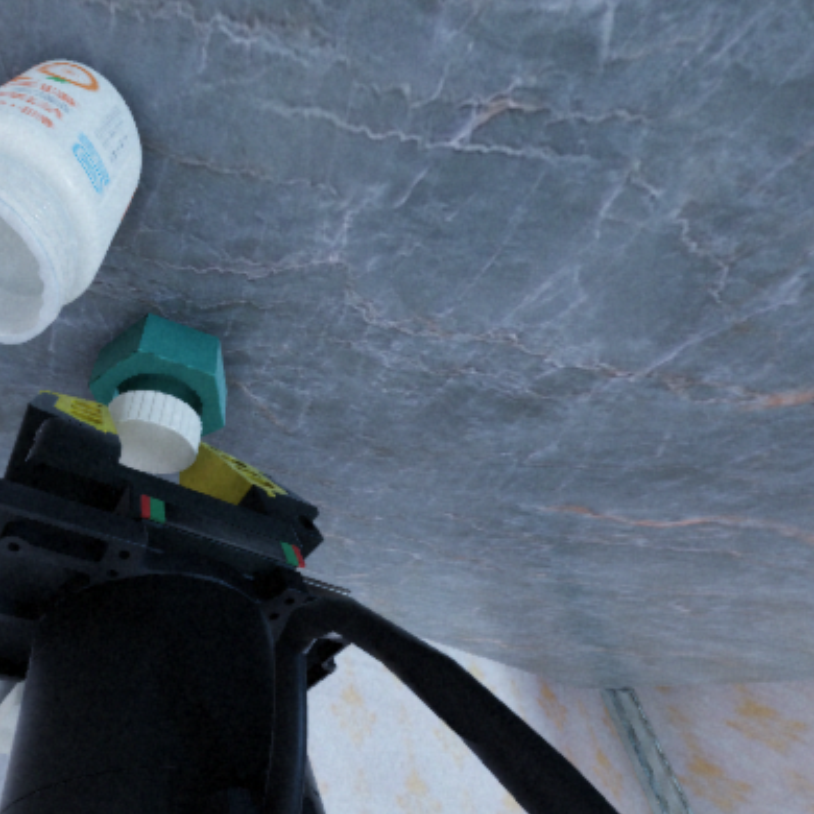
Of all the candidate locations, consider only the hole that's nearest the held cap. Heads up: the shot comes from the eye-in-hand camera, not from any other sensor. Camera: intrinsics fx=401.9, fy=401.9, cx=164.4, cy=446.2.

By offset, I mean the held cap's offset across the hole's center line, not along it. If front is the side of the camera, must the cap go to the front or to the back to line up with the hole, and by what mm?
To the back, 6.9 mm.
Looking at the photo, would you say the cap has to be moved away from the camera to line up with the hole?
Yes
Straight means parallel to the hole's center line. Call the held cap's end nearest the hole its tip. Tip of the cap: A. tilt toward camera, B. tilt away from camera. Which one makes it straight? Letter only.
B
